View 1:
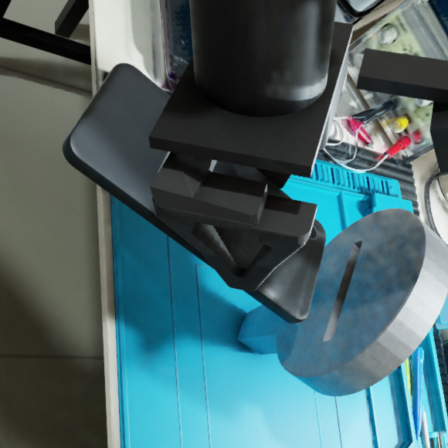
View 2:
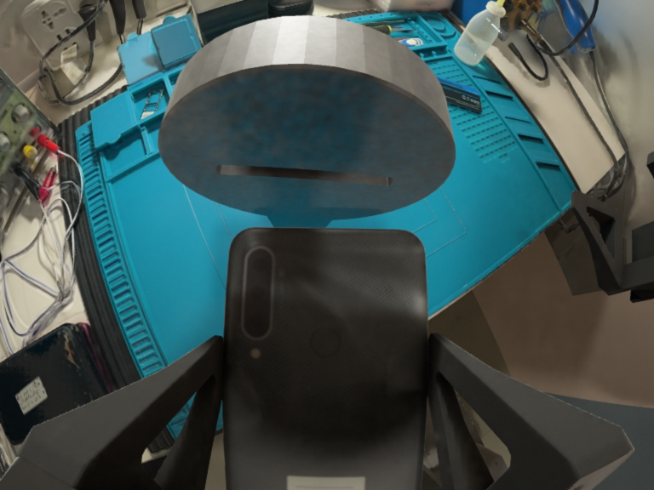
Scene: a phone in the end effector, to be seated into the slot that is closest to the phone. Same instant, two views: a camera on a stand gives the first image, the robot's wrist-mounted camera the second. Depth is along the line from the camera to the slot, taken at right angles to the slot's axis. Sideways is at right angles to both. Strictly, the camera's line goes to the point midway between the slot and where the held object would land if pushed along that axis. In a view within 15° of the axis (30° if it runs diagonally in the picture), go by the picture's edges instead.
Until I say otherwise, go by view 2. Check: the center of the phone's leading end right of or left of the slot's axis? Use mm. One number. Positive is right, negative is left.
10.0

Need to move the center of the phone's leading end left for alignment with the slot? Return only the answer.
yes
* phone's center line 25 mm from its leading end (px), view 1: (284, 253)

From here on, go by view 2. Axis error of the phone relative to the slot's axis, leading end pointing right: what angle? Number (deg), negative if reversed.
-1

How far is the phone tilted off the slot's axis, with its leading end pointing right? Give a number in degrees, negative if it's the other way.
-1

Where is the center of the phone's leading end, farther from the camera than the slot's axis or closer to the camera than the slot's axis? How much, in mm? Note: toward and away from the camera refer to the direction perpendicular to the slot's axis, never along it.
2.8 mm closer

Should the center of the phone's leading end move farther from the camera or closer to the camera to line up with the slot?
farther

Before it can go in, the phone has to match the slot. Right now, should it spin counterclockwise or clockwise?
clockwise
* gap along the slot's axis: 24.7 mm

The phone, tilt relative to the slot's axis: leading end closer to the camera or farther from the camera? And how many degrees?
1° farther
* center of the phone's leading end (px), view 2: (327, 229)
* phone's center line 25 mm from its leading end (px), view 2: (326, 294)
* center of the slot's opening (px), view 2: (304, 174)
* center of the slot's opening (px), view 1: (343, 288)
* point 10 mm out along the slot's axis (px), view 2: (303, 195)
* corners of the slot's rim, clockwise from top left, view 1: (353, 243), (363, 239), (332, 339), (322, 342)
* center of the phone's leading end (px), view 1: (314, 277)

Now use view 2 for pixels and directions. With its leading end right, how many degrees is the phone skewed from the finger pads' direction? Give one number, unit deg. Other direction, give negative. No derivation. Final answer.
0
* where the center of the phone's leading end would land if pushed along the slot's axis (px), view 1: (343, 300)
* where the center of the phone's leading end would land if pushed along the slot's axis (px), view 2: (329, 172)
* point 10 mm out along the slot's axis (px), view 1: (332, 279)
